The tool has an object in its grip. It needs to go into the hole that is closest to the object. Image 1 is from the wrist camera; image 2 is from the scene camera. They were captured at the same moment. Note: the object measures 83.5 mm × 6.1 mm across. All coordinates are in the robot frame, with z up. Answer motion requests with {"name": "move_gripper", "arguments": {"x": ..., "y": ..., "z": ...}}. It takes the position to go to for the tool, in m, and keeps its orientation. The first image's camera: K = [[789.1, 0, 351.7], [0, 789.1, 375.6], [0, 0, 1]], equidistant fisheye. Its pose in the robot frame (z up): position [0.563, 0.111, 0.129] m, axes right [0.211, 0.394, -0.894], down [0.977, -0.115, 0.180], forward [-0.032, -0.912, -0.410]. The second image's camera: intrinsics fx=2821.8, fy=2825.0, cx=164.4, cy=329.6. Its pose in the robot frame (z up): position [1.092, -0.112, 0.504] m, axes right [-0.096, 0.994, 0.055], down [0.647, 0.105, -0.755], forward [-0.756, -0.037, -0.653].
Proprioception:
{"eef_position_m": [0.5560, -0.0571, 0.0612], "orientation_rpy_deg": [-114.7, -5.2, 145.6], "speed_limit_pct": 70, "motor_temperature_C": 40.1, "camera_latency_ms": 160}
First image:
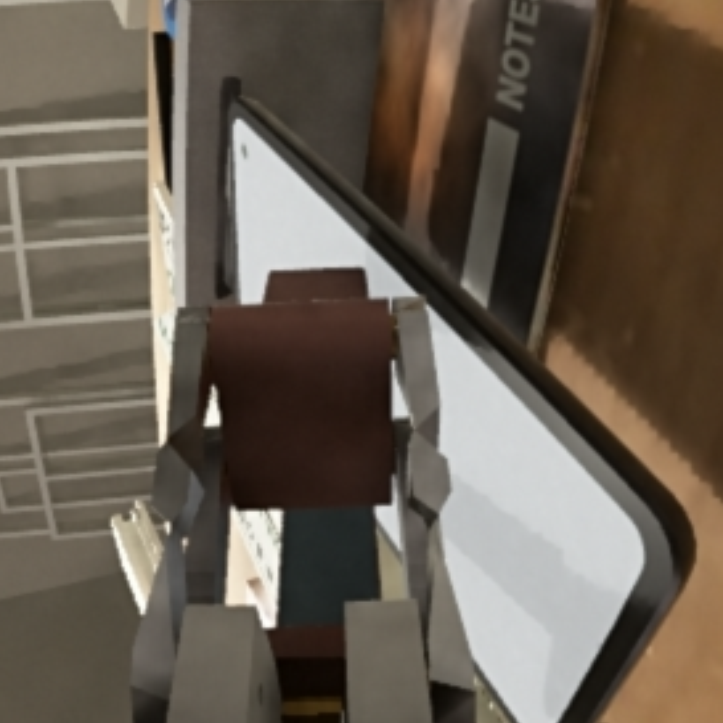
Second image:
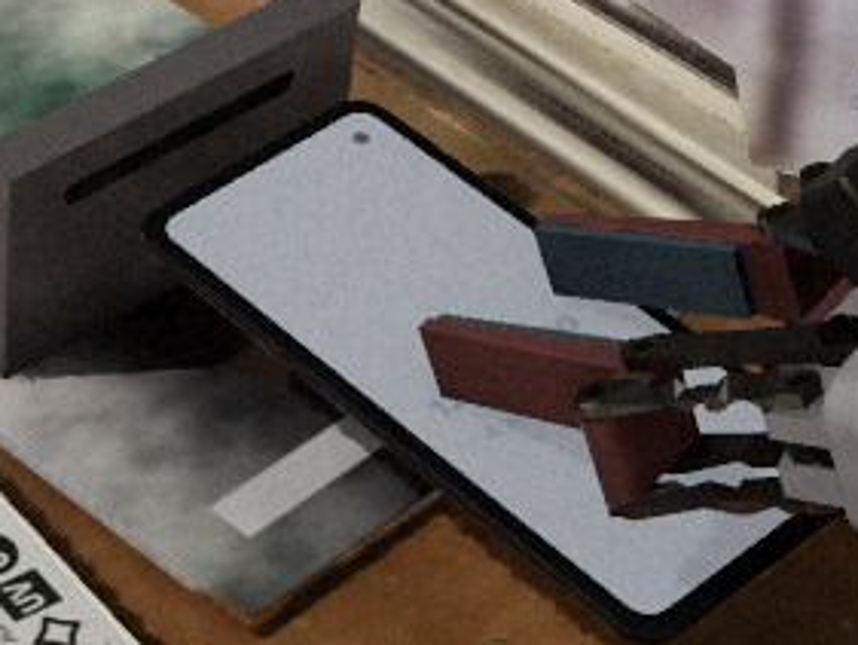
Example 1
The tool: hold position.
{"name": "move_gripper", "arguments": {"x": 0.5560, "y": -0.0571, "z": 0.0612}}
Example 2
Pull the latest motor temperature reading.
40.1 C
